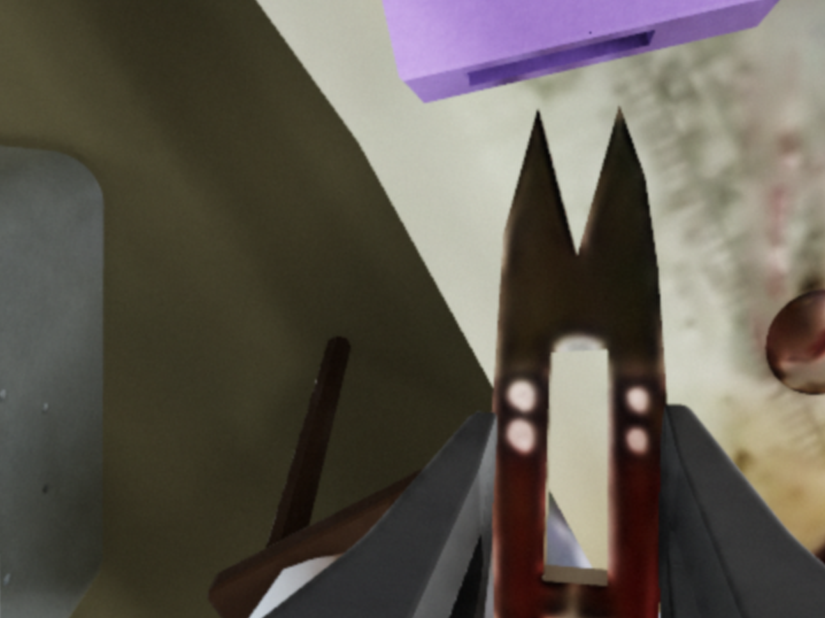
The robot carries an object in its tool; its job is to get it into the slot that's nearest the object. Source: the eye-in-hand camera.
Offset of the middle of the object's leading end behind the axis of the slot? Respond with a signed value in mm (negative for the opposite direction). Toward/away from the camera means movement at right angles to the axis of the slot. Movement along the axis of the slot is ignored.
12.1
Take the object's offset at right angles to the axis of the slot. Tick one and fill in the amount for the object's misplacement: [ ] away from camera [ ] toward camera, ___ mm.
Away from camera, 12.1 mm
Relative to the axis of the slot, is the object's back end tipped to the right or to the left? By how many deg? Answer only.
left, 13.9°
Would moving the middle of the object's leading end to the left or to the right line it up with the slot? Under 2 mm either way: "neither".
neither
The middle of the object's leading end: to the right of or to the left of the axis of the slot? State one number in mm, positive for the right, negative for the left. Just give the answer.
1.0
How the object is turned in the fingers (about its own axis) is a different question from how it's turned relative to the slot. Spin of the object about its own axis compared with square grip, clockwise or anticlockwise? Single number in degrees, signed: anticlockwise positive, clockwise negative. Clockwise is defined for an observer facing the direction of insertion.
1.6
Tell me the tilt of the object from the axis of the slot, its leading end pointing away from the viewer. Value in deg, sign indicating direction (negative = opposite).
2.2
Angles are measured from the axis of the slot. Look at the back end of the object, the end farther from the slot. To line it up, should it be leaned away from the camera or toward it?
Away
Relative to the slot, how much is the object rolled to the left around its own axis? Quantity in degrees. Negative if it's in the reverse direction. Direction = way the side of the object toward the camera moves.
2.7
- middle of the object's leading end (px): (580, 108)
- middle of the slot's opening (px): (560, 58)
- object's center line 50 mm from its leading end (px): (576, 480)
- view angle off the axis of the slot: 76.9°
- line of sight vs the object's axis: 78.7°
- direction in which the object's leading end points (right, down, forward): [0.01, -0.99, 0.12]
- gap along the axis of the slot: 4.7 mm
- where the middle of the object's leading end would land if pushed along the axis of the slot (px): (572, 76)
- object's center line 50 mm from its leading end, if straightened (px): (666, 467)
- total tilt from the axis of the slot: 14.0°
